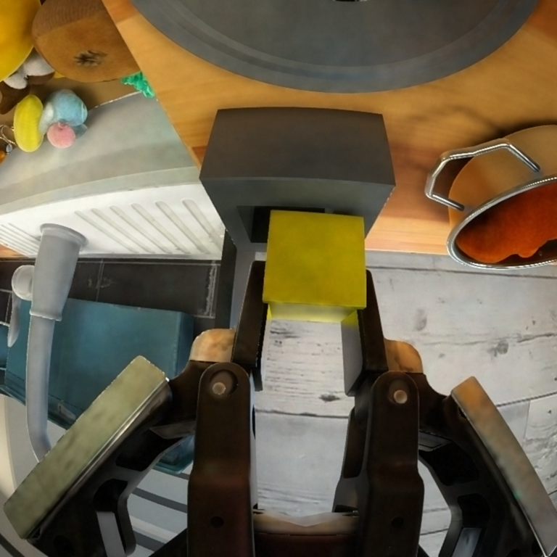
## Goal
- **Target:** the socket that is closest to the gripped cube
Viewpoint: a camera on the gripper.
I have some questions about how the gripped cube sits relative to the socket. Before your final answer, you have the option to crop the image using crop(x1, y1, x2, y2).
crop(210, 50, 500, 340)
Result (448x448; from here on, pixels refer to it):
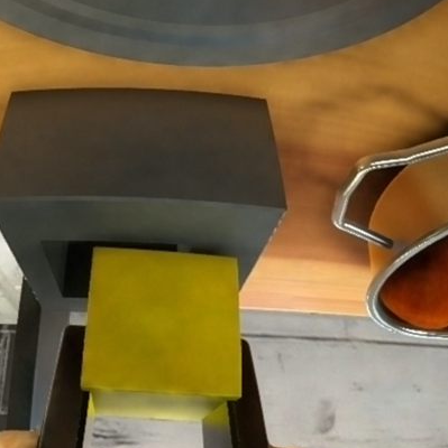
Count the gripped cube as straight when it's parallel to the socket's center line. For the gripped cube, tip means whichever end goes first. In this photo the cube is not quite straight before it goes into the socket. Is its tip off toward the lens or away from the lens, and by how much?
Away from the lens, 2°
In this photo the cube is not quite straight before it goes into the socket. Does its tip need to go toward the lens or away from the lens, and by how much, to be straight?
Toward the lens, 2°
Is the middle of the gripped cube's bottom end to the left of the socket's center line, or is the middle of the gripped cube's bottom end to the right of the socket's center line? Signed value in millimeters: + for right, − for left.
9.8
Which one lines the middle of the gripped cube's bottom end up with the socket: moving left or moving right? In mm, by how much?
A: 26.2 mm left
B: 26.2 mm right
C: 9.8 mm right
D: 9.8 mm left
D
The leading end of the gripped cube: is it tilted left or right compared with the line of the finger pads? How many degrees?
left, 1 degree
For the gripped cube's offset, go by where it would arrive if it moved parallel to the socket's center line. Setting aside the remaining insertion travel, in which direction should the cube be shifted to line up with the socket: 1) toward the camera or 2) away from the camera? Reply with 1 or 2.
2
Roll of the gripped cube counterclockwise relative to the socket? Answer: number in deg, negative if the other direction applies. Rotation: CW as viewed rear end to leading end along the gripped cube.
-3
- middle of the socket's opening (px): (117, 274)
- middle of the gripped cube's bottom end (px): (159, 283)
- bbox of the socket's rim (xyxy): [39, 240, 191, 302]
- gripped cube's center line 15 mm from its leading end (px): (157, 346)
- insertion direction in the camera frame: [0.07, -0.97, 0.25]
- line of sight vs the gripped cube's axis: 64 degrees
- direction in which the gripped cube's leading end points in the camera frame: [0.07, -0.95, 0.29]
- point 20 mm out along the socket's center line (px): (112, 355)
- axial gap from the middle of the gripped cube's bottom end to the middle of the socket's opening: 3.3 mm
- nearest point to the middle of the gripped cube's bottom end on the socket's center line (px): (116, 287)
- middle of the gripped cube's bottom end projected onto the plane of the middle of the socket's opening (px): (159, 270)
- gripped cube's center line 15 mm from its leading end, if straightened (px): (157, 346)
